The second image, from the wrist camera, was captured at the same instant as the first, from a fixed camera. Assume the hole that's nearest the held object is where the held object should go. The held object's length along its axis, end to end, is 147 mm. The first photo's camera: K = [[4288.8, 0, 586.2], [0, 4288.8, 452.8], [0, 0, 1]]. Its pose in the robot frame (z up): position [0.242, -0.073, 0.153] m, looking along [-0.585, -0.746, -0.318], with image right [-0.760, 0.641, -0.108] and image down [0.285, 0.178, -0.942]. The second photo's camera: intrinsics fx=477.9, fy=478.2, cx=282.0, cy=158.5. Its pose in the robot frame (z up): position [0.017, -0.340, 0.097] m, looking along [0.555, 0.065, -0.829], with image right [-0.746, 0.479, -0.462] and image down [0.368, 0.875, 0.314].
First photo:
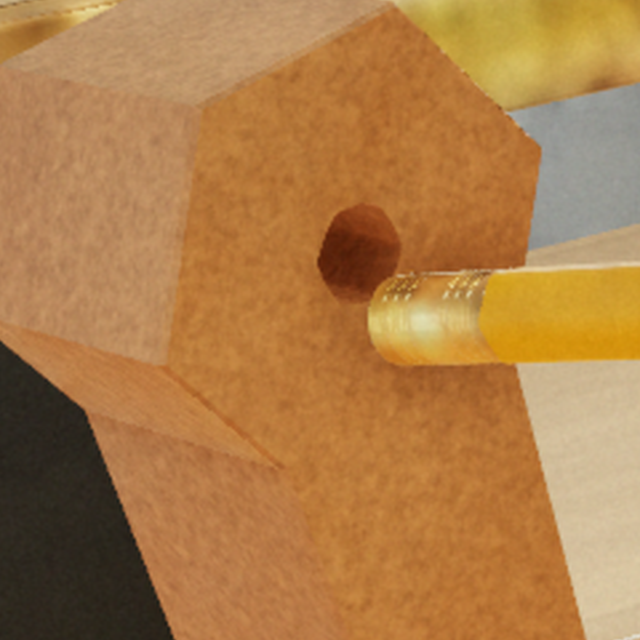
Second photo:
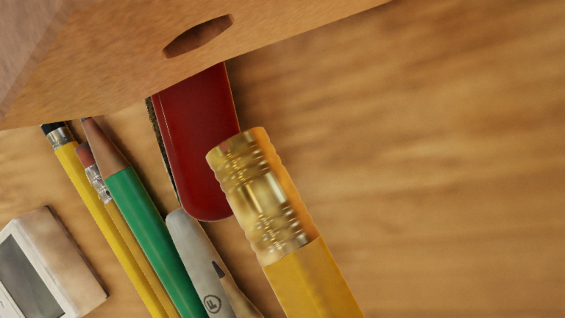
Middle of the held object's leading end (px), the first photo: (401, 318)
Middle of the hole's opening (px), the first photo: (359, 254)
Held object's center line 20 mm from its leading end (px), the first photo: (573, 311)
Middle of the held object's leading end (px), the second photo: (234, 142)
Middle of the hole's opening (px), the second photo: (198, 37)
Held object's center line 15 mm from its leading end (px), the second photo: (298, 264)
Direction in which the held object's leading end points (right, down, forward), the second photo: [-0.47, -0.87, 0.12]
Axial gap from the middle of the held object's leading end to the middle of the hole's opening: 11 mm
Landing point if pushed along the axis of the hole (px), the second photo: (185, 55)
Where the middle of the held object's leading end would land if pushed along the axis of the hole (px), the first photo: (320, 297)

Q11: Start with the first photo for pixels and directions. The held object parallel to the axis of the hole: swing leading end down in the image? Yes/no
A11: No

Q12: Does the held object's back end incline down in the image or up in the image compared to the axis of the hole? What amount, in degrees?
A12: Up, 11 deg

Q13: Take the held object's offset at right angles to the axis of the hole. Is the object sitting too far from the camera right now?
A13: No

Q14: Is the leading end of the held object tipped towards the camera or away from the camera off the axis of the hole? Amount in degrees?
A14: Towards, 1 deg

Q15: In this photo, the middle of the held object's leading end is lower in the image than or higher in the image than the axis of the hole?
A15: Lower

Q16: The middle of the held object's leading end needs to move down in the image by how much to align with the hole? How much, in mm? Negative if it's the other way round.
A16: -4
